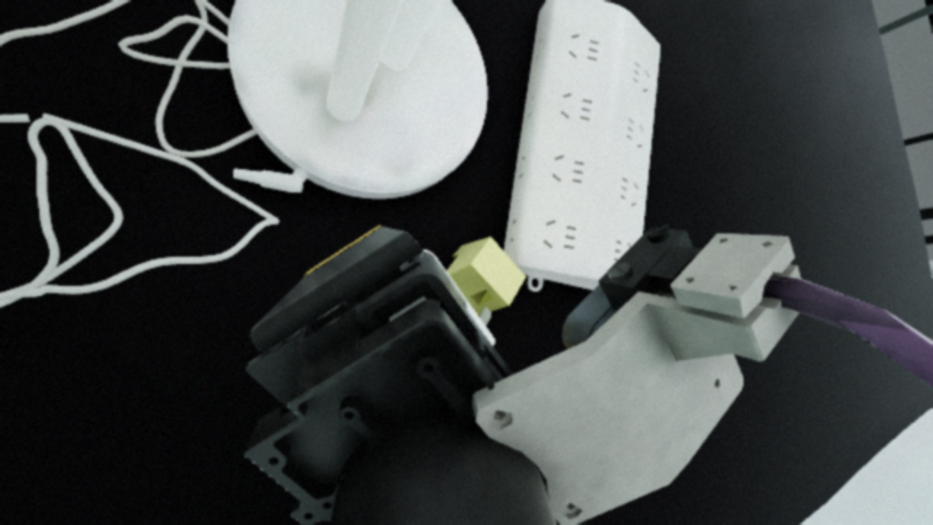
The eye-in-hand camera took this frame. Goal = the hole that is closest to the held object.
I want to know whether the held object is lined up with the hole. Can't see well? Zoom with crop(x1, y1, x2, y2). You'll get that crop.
crop(430, 220, 580, 370)
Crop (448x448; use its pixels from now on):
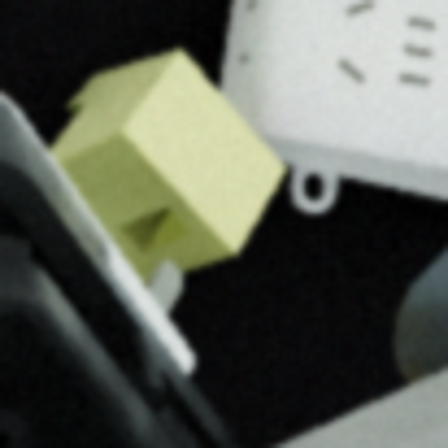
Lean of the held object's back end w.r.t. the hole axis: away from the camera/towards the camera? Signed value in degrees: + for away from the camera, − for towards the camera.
-4
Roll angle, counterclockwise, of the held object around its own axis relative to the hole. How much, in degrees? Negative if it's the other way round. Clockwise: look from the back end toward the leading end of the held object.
-12
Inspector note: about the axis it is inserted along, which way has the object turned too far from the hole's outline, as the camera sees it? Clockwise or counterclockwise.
clockwise
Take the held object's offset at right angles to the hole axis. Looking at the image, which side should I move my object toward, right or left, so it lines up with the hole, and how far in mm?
Left, 3.2 mm
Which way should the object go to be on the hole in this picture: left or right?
left
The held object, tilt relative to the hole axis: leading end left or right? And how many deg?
Left, 2°
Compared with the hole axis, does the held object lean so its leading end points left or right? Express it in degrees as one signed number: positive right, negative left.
-2
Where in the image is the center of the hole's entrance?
(155, 230)
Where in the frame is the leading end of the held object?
(147, 273)
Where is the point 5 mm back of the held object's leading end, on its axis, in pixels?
(137, 291)
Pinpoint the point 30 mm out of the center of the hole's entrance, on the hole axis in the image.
(80, 345)
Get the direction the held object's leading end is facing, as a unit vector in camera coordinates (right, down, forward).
[0.41, -0.61, 0.68]
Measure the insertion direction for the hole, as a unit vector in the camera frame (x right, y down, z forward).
[0.47, -0.63, 0.62]
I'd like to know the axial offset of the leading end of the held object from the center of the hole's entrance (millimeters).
9.3 mm
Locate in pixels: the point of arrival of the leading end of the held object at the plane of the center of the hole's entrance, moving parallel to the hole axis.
(169, 239)
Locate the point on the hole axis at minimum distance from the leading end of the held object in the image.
(133, 264)
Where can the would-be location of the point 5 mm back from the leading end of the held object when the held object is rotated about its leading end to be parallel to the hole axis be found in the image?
(135, 292)
